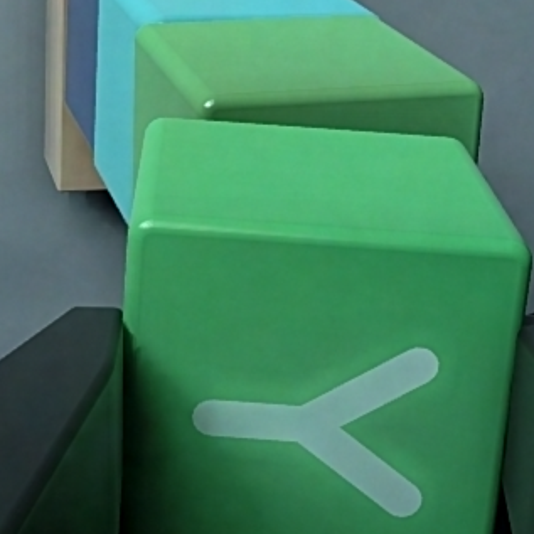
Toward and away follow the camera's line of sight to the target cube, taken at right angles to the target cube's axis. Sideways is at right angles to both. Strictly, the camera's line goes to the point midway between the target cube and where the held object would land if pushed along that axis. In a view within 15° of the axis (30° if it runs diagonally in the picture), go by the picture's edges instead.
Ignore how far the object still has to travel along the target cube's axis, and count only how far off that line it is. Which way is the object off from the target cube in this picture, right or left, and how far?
Left, 6 mm

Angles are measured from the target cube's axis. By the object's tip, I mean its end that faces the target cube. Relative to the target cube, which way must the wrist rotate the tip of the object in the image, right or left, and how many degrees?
Left, 10 degrees

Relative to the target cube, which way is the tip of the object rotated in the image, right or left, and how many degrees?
Right, 10 degrees

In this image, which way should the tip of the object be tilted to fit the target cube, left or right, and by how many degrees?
Left, 10 degrees

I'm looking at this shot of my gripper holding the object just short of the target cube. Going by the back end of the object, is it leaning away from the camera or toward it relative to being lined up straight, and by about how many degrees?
Toward the camera, 13°

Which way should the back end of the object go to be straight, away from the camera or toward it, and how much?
Away from the camera, 13 degrees.

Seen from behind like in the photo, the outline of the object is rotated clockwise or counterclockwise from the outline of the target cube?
clockwise

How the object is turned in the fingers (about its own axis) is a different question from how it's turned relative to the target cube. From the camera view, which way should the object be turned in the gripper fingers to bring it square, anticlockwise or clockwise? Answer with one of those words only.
anticlockwise

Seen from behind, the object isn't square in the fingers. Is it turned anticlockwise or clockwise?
clockwise

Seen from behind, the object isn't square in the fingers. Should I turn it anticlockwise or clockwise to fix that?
anticlockwise
